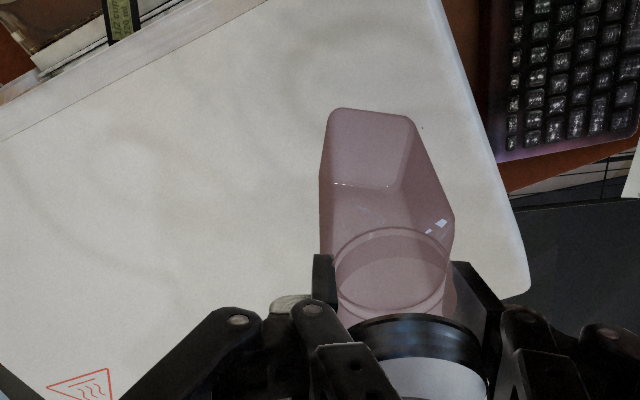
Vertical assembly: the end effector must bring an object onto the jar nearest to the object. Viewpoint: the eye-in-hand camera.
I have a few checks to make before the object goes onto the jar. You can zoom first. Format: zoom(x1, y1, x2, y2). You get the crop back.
zoom(330, 170, 550, 390)
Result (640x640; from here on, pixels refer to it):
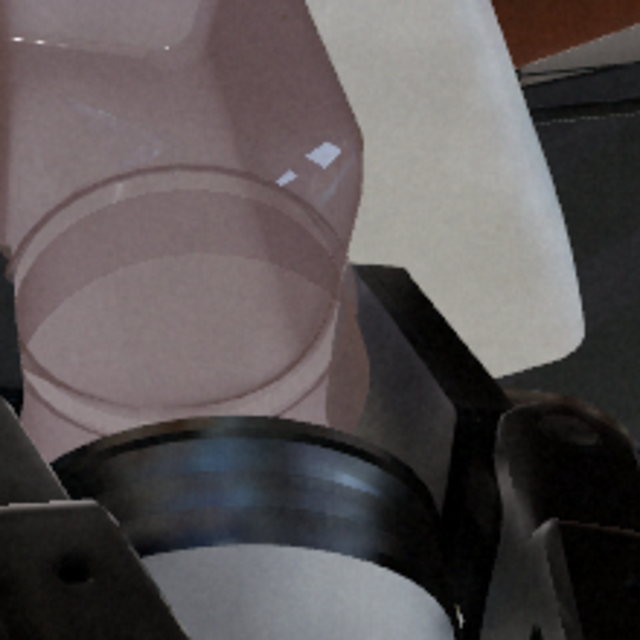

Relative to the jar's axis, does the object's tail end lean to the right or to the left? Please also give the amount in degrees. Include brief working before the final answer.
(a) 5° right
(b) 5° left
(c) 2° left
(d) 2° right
Leading end at [213, 543]
10 mm back along its center line: [223, 639]
If it were straight, that would be at [225, 629]
The difference has a component of 3.6 px to the left
At about 10.68 px/mm, that's 3.6 / 10.68 = 0.3 mm
Its tail end leans asin(0.3 / 10) = 2° that way, so its leading end points to the right
Answer: c

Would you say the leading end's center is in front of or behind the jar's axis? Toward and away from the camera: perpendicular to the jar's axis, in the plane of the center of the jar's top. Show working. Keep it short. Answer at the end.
Leading end at [213, 543], jar at [192, 392]
Gap along the axis ≈ 13.2 mm
Pushed straight on, it lands at [198, 444]
Its miss has a component of 52.3 px away from the viewer
Scale that way ≈ 6.74 px/mm
Offset = 52.3 / 6.74 = 7.8 mm
Answer: Behind

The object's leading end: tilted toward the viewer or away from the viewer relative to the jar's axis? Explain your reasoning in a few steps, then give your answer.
Leading end at [213, 543]
10 mm back along its center line: [223, 639]
If it were straight, that would be at [225, 629]
The difference has a component of 11.2 px away from the viewer
At about 6.76 px/mm, that's 11.2 / 6.76 = 1.7 mm
Its tail end leans asin(1.7 / 10) = 10° that way, so its leading end points toward the viewer
Answer: Toward

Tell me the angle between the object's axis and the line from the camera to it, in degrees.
60°

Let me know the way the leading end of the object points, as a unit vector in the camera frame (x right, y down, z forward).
[0.03, -0.67, 0.74]
